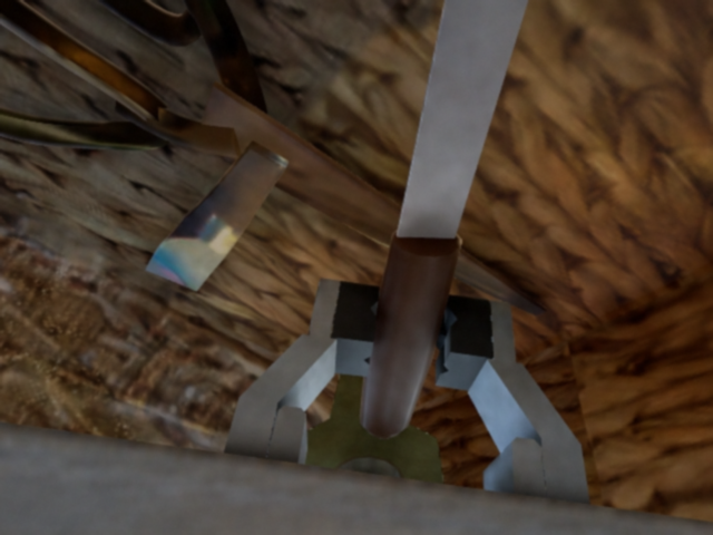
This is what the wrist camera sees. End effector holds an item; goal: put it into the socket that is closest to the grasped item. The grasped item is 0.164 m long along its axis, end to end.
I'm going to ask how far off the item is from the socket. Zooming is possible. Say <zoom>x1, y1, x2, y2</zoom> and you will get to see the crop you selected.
<zoom>230, 255, 510, 535</zoom>
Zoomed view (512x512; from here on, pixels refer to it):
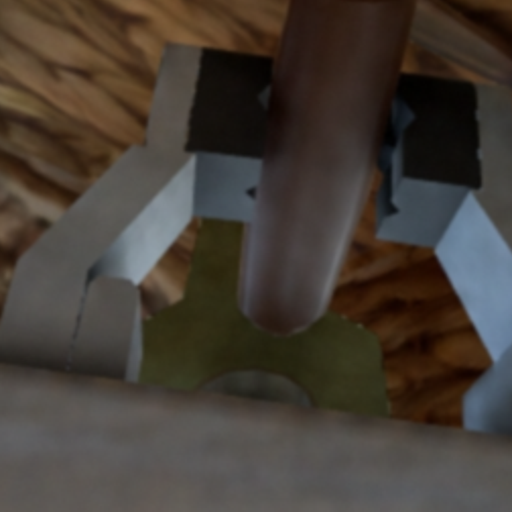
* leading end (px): (281, 310)
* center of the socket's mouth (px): (253, 411)
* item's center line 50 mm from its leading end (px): (319, 151)
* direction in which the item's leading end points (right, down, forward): [-0.07, 0.68, 0.73]
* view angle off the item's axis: 27°
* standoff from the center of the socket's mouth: 17 mm
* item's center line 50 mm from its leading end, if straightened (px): (322, 149)
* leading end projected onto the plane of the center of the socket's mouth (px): (271, 349)
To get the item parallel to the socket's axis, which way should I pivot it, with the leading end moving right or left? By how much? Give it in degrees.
0°
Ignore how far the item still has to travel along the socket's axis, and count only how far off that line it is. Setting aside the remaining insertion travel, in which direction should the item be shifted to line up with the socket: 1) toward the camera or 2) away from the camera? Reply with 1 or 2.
1
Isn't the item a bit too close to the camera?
No
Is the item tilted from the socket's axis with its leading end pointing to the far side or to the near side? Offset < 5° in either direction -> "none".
none
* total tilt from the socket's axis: 1°
